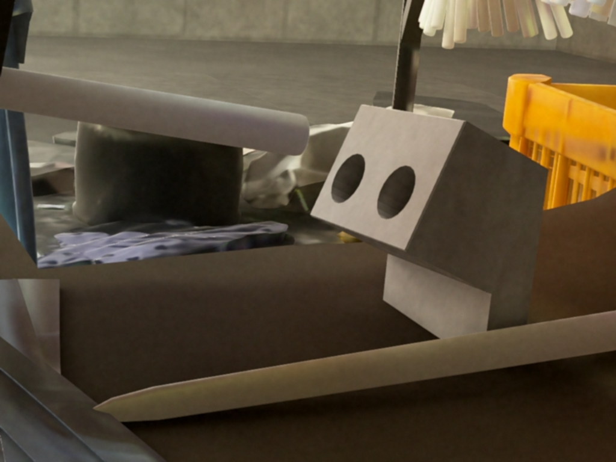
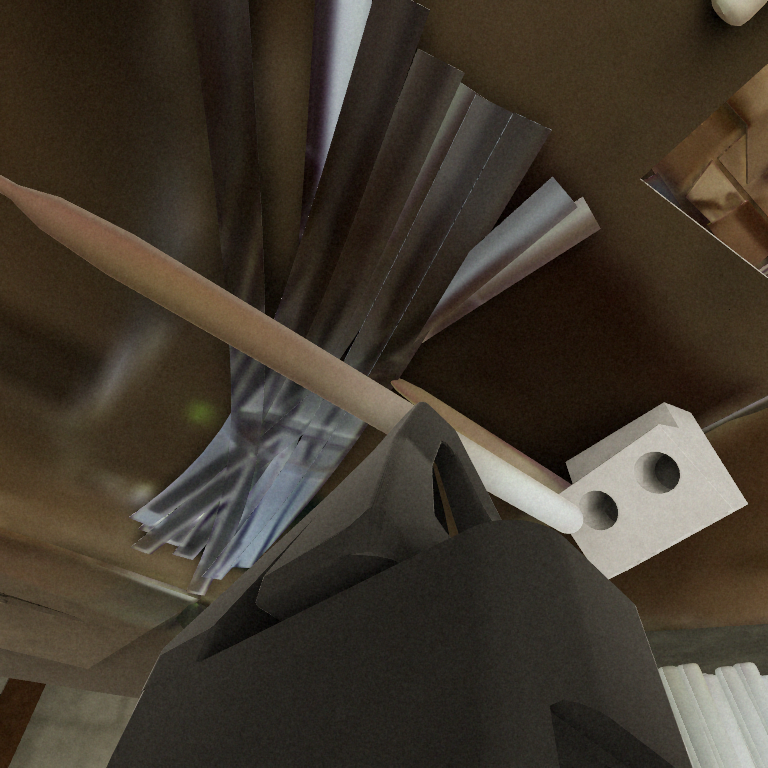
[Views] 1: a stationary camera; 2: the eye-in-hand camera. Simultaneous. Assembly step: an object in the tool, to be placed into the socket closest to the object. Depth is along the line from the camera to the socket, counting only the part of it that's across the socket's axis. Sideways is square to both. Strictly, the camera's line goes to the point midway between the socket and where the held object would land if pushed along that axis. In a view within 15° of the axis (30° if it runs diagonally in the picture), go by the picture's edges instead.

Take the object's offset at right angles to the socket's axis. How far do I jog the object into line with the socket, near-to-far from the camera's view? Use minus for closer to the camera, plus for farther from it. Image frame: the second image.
+2 mm
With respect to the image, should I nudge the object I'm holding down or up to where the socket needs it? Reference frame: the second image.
up
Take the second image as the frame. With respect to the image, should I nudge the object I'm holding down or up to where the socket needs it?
up
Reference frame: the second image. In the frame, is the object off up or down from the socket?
down
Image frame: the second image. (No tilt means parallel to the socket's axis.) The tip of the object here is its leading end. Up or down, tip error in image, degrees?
Down 19°
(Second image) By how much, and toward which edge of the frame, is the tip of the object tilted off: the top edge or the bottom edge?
19° toward the bottom edge
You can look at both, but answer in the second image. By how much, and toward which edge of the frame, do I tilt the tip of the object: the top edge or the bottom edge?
19° toward the top edge
